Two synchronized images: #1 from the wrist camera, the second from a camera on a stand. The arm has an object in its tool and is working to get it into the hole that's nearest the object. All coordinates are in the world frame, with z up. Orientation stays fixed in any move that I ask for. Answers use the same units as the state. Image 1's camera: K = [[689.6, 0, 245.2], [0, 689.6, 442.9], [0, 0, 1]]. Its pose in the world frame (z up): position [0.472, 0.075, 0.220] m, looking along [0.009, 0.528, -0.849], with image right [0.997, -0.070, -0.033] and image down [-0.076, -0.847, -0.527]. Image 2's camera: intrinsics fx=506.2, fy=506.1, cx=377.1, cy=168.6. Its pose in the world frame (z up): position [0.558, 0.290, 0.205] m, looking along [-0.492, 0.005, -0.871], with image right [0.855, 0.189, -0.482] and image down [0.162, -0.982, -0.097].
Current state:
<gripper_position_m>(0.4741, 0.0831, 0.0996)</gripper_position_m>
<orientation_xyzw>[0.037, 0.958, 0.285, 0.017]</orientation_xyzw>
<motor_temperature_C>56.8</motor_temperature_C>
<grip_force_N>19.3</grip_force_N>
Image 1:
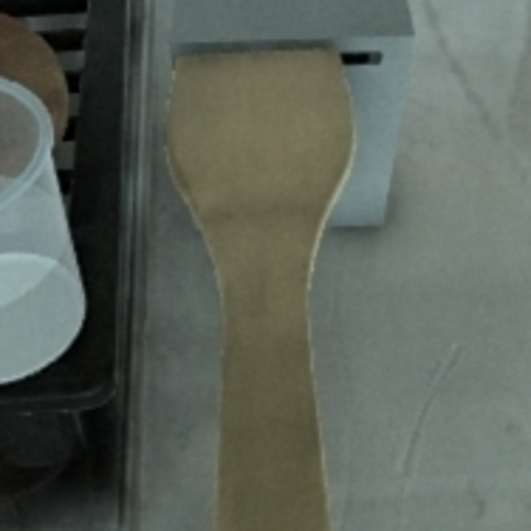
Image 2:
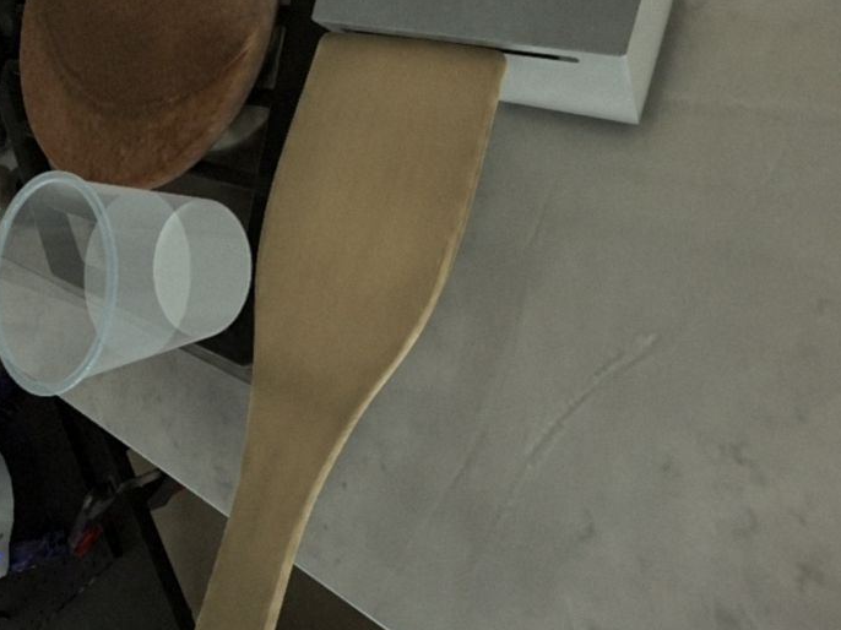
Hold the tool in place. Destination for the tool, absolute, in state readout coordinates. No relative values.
(0.4741, 0.0831, 0.0996)

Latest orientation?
[0.037, 0.958, 0.285, 0.017]
